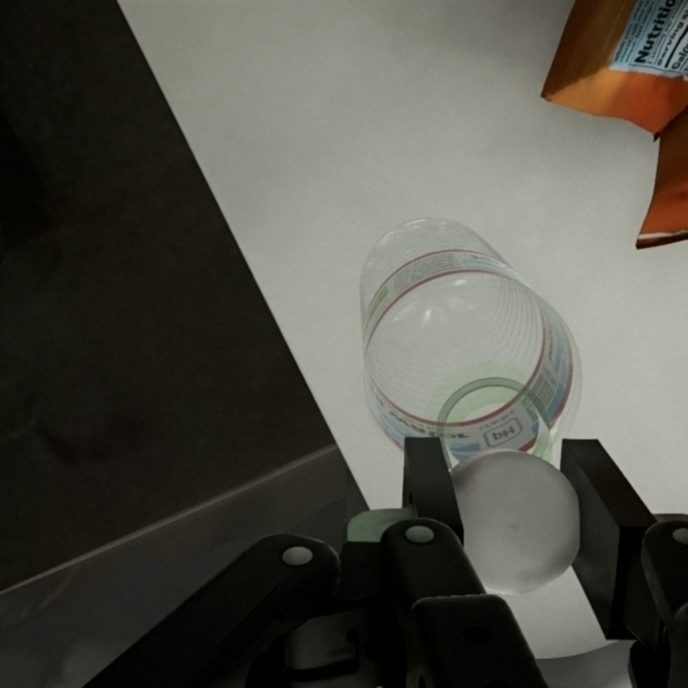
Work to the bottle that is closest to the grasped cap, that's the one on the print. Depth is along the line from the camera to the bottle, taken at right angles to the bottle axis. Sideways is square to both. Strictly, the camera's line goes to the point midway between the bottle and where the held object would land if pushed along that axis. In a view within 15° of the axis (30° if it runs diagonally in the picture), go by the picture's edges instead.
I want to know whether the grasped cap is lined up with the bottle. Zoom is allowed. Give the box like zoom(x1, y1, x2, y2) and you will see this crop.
zoom(320, 320, 620, 620)
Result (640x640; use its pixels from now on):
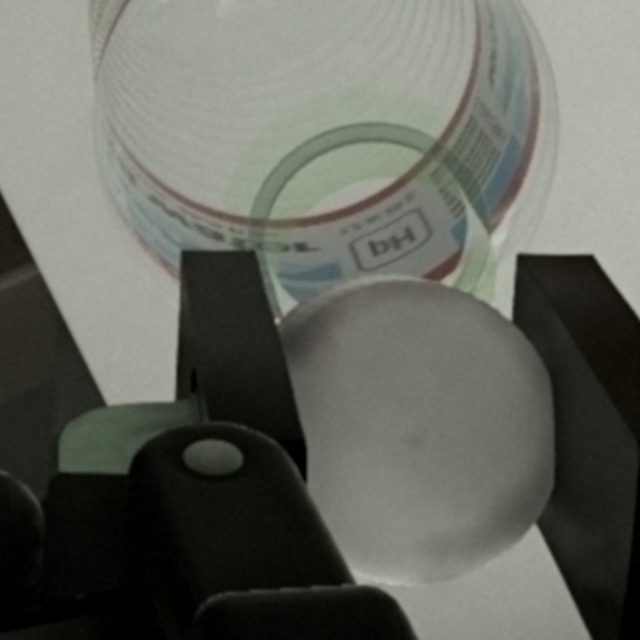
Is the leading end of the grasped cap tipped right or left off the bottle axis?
Left
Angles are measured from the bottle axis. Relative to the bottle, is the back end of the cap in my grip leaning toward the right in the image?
Yes
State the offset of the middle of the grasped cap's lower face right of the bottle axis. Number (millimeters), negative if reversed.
-4.8
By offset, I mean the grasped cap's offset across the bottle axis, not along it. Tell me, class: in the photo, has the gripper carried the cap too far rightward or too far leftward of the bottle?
It has carried it too far leftward.
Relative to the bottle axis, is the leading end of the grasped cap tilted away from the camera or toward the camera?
Away
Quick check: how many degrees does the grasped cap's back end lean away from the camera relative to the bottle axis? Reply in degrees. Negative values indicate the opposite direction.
-21
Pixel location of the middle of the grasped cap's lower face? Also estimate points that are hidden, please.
(388, 420)
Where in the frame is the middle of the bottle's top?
(369, 240)
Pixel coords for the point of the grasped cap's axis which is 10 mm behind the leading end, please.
(409, 431)
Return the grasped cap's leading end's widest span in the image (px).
297 px
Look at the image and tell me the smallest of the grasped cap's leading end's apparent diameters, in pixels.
287 px
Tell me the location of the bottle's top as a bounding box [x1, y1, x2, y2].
[247, 125, 492, 351]
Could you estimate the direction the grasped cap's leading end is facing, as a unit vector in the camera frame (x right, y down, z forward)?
[0.00, 0.11, 0.99]
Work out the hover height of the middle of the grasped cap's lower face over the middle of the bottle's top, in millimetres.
39.2 mm
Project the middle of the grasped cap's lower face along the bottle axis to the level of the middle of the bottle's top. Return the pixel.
(329, 253)
